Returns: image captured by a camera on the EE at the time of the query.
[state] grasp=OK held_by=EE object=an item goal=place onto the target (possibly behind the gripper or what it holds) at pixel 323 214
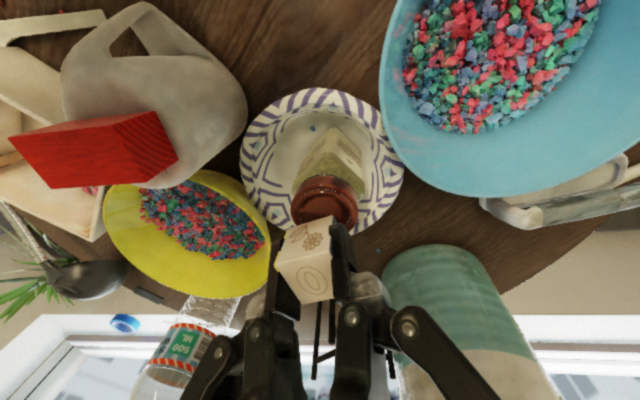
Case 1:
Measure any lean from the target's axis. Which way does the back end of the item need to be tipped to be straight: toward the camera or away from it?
The back end needs to be tipped away from the camera.
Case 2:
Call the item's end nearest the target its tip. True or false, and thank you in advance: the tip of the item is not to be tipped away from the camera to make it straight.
True
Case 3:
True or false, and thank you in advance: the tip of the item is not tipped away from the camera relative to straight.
False
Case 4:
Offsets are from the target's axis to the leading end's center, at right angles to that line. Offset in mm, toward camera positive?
-6.5 mm
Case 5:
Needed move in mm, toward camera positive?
6.5 mm
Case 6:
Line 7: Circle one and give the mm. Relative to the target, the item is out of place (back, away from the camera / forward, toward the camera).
Back, away from the camera, 6.5 mm
